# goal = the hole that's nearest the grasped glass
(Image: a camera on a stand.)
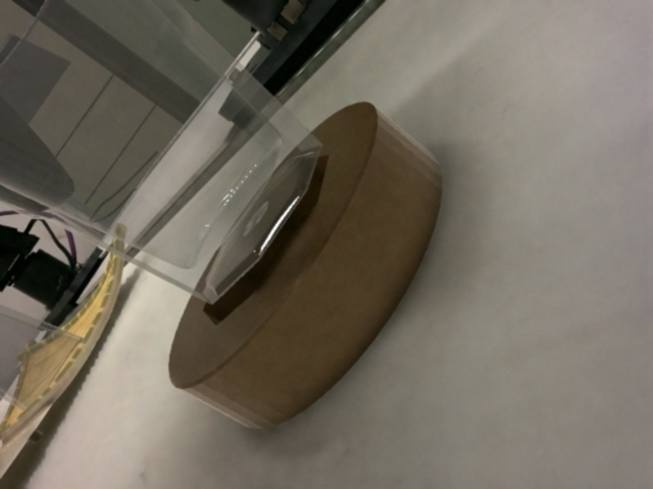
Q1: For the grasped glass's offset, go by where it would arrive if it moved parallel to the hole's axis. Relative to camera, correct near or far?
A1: Far

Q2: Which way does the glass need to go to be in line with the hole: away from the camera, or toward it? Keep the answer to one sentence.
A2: It needs to go away from the camera.

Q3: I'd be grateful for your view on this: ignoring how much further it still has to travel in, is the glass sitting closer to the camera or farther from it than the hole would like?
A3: closer

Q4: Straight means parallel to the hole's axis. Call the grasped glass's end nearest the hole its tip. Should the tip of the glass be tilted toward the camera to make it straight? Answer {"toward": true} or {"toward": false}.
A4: {"toward": false}

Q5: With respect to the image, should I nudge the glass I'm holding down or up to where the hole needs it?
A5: down

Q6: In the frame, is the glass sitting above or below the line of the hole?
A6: Above
